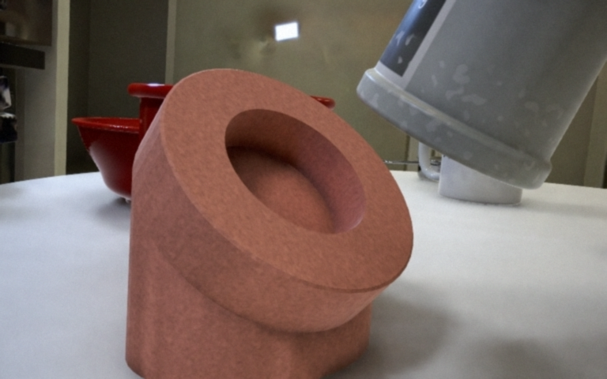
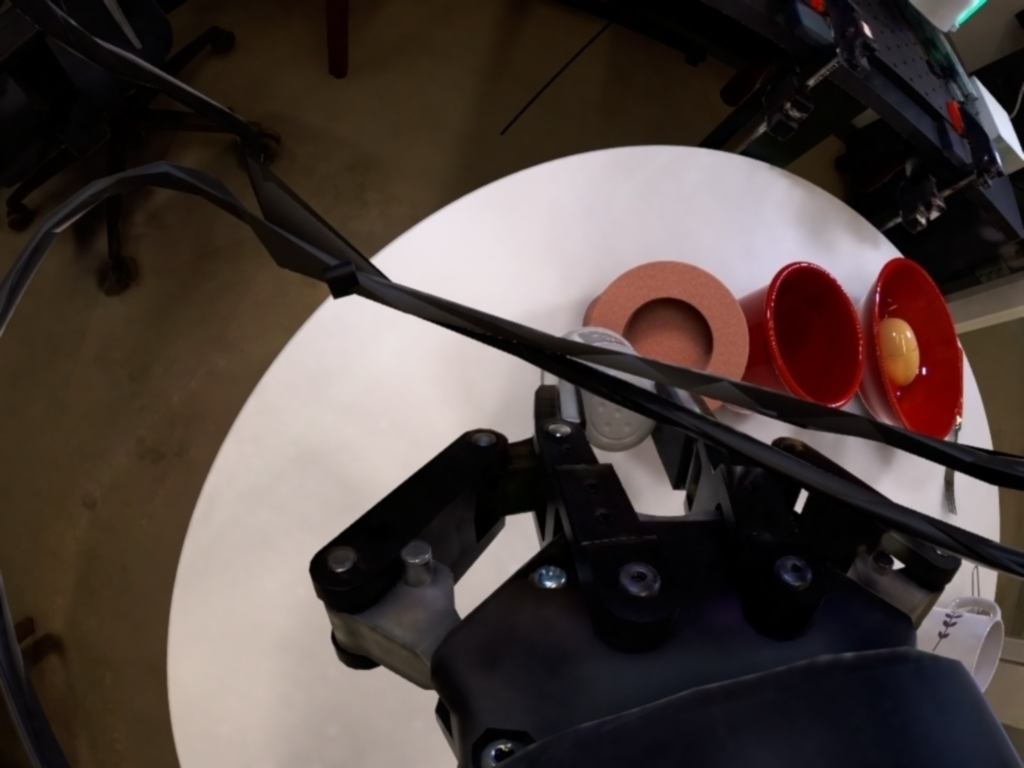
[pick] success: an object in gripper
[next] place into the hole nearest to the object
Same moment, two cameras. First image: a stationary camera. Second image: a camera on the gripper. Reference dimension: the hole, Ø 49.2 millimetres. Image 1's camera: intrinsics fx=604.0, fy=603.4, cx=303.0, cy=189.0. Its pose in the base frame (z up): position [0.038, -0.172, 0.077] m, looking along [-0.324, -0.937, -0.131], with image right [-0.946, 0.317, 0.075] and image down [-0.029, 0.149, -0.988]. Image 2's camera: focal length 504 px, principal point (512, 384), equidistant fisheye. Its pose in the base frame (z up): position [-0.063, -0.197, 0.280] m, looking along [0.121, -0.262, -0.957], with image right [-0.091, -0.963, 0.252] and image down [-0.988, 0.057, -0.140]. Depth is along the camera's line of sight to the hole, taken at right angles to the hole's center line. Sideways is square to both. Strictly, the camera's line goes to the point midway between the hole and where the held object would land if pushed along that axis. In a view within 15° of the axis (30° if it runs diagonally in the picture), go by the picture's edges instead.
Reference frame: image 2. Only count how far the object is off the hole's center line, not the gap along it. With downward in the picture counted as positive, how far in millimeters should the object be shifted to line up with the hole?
-10 mm

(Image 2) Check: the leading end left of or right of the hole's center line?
Left

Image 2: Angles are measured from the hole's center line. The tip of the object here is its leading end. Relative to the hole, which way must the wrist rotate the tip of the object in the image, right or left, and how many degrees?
Right, 20 degrees

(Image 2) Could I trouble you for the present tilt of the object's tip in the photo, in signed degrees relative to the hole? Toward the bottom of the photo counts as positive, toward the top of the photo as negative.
+4°
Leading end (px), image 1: (444, 138)
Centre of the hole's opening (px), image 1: (298, 167)
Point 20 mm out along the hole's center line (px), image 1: (335, 121)
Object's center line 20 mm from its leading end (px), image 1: (491, 57)
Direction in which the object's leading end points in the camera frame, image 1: [-0.43, 0.85, 0.31]
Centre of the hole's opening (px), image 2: (667, 344)
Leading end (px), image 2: (590, 376)
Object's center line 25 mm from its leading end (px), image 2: (597, 386)
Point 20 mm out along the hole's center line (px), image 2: (664, 350)
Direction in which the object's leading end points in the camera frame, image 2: [0.03, -0.17, 0.99]
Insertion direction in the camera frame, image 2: [0.37, -0.22, 0.90]
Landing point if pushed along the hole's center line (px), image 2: (609, 359)
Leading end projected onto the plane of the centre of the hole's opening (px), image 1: (331, 256)
